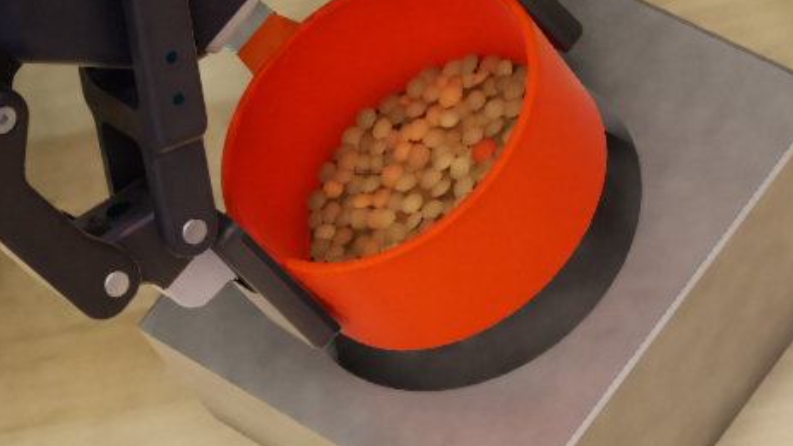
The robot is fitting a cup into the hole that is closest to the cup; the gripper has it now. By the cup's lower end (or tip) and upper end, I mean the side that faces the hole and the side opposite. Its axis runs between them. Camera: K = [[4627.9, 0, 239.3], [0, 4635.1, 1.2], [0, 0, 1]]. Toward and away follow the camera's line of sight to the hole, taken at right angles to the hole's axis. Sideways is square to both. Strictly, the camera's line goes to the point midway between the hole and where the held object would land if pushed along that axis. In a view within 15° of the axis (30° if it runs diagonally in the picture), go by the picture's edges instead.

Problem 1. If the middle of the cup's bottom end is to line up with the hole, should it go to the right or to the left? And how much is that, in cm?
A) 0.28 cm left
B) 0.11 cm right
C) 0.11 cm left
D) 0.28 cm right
C
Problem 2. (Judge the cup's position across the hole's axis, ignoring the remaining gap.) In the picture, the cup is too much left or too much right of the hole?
Too much right
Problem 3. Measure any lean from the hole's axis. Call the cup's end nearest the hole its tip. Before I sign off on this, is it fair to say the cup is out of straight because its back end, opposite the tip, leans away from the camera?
Yes
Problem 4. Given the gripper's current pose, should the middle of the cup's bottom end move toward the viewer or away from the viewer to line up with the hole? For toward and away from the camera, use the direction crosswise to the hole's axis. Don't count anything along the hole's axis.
Toward
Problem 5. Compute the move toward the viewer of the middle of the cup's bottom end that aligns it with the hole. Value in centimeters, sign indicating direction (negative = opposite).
+0.16
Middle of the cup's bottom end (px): x=453, y=202
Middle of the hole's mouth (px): x=464, y=225
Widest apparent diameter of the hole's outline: 377 px
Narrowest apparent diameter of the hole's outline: 289 px
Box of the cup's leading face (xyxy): [305, 57, 607, 352]
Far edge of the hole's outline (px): x=380, y=111
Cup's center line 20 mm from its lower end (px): x=407, y=150
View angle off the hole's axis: 40°
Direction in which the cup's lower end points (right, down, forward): [0.51, 0.56, 0.66]
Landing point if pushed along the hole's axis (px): x=465, y=217
